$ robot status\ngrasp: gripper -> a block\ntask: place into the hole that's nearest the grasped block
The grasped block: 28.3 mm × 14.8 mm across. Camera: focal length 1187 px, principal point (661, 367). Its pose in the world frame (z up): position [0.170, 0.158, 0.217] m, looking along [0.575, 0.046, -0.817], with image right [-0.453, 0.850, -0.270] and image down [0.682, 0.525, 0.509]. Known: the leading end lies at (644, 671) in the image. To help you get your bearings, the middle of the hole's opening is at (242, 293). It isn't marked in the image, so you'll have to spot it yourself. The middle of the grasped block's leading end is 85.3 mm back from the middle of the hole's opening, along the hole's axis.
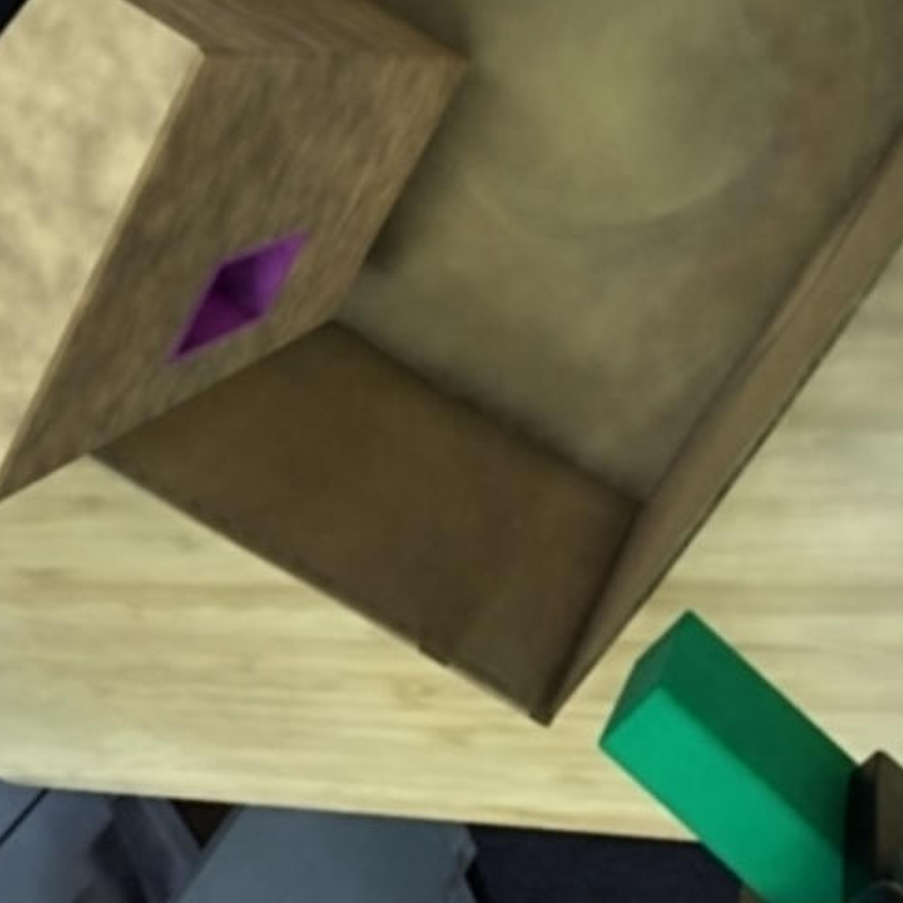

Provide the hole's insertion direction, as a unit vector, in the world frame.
[0.00, -1.00, 0.00]

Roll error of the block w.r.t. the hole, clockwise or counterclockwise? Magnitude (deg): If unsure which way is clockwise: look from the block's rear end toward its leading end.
Counterclockwise, 2°

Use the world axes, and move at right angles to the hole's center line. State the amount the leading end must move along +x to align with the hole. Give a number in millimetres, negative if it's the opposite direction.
-14.1

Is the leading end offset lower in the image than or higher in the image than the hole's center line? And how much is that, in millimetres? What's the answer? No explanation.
Lower, 17.9 mm

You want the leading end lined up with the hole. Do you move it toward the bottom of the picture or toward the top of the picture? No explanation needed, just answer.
Up

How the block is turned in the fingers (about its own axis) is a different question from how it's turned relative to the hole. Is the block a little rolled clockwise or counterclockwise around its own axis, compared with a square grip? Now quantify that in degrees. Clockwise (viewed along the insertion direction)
0°

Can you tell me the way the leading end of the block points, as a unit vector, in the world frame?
[-0.13, -0.98, -0.14]

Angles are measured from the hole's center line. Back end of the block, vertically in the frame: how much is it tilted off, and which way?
11°, down

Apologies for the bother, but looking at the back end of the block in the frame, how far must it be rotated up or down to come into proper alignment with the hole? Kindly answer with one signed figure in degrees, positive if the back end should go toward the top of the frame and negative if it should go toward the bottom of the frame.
+11°
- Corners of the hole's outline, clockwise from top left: (221, 265), (301, 237), (260, 316), (175, 356)
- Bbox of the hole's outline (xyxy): [175, 237, 301, 356]
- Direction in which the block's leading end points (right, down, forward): [-0.74, -0.68, -0.01]
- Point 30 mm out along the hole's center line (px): (407, 393)
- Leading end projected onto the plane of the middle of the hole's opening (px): (179, 391)
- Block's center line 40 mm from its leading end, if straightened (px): (855, 799)
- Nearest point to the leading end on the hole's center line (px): (703, 574)
